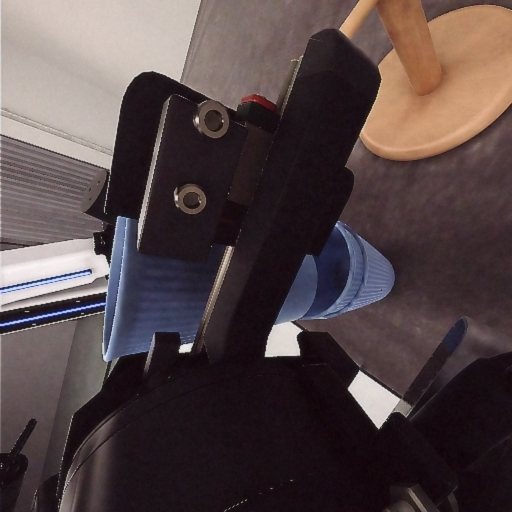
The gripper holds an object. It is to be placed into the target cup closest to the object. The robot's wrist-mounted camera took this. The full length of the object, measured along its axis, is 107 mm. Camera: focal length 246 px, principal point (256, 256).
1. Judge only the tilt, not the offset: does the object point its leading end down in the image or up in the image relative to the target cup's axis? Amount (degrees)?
Up, 2°

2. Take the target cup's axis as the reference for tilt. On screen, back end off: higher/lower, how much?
Lower, 2°

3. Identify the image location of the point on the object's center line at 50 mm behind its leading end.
(224, 275)

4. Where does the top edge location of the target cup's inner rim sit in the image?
(307, 214)

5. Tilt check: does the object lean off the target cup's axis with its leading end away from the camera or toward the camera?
Toward

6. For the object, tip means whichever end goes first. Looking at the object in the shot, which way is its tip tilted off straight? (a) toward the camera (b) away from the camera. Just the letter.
a

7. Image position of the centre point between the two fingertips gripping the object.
(167, 260)

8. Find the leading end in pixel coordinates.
(288, 280)

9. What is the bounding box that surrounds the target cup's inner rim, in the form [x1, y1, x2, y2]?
[264, 215, 349, 315]

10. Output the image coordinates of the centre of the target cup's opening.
(301, 264)

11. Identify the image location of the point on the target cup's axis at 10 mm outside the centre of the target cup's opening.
(293, 263)

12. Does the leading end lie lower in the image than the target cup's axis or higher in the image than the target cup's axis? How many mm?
Lower, 12.7 mm

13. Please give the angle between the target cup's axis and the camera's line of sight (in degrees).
36°

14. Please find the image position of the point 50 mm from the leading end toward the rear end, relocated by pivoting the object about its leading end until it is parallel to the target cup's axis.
(233, 274)

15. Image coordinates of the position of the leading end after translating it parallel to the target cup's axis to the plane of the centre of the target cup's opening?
(303, 281)

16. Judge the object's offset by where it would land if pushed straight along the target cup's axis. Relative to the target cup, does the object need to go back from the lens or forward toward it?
Back from the lens, 4.2 mm.

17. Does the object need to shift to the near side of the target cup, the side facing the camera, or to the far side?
far

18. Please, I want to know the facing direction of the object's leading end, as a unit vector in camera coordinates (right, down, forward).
[0.84, 0.11, 0.54]
